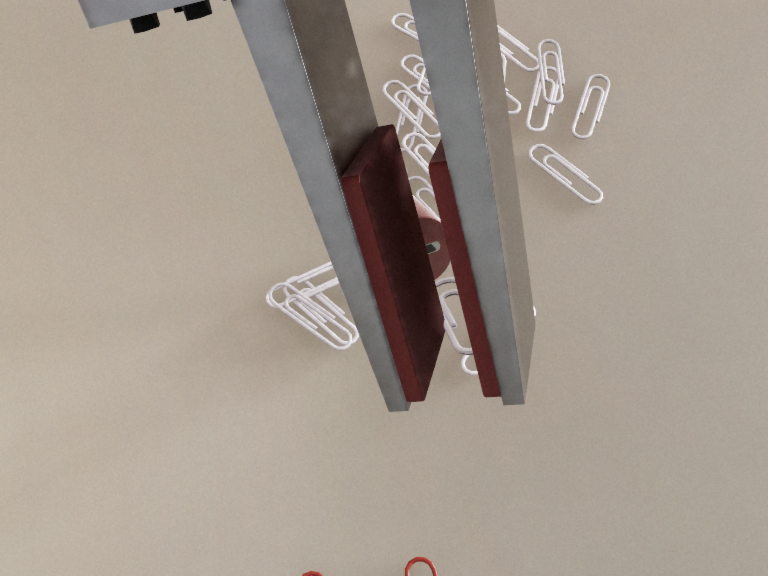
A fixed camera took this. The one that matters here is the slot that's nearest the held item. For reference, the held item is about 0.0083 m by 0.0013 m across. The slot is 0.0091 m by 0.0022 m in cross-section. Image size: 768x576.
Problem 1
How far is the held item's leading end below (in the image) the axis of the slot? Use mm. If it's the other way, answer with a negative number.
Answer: -2.8

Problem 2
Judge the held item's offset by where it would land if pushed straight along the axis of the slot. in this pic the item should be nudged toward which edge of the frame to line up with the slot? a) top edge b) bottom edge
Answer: b

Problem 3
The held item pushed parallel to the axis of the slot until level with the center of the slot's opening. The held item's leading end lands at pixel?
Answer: (408, 242)

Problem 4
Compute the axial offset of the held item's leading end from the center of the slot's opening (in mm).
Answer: 22.5 mm

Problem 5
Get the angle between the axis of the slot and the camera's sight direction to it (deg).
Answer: 29 degrees

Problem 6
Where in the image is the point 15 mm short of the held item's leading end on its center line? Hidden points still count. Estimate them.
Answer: (459, 312)

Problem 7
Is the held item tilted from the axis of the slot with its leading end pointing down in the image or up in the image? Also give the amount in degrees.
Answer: up, 1 degree

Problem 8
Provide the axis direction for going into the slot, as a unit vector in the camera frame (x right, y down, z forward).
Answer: [-0.29, -0.40, 0.87]

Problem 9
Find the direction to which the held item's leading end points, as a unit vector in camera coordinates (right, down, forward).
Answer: [-0.16, -0.43, 0.89]

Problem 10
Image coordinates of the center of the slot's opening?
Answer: (418, 252)

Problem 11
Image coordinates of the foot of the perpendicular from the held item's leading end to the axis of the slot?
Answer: (453, 290)

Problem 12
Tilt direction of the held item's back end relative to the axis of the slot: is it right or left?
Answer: left

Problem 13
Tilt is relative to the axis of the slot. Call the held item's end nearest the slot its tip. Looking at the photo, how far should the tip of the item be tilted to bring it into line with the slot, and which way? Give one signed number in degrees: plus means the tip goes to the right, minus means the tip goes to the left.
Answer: -7°
